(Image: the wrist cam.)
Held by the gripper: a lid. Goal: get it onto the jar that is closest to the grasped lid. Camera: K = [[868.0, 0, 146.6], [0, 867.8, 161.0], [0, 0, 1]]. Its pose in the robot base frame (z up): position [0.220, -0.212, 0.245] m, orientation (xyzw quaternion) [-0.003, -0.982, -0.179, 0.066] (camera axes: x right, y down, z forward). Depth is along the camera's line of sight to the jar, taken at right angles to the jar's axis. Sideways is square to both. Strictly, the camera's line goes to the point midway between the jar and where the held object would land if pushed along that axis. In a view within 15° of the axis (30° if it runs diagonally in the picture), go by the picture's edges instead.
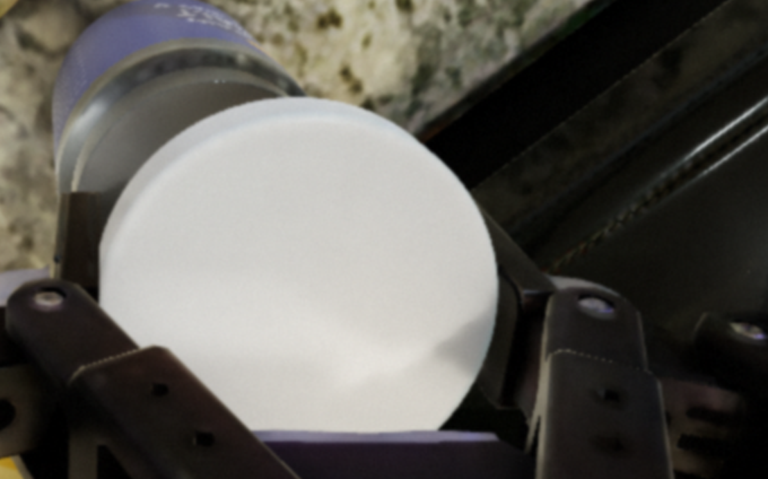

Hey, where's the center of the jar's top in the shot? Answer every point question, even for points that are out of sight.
(211, 215)
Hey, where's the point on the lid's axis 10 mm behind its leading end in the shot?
(299, 312)
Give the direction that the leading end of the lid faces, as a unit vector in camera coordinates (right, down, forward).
[-0.06, -0.26, 0.96]
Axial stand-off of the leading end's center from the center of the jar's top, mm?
36.8 mm
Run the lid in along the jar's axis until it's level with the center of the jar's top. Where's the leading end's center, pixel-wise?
(237, 202)
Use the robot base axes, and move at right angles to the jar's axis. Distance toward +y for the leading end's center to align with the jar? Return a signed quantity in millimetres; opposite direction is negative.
2.9
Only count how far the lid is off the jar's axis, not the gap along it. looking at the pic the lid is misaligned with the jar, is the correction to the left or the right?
to the left
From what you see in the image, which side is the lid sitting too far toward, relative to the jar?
The right
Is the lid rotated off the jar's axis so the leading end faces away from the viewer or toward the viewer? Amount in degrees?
7° away
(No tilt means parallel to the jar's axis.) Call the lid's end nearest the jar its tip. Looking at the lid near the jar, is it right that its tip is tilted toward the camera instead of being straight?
No
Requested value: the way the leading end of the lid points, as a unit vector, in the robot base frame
[-0.07, 0.09, -0.99]
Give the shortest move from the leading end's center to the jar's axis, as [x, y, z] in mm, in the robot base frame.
[5.3, 2.9, 0.0]
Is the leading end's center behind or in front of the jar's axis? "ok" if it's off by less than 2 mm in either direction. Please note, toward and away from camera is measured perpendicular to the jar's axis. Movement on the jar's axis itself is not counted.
ok
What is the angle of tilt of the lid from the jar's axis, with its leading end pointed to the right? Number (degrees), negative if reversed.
1
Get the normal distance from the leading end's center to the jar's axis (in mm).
6.0
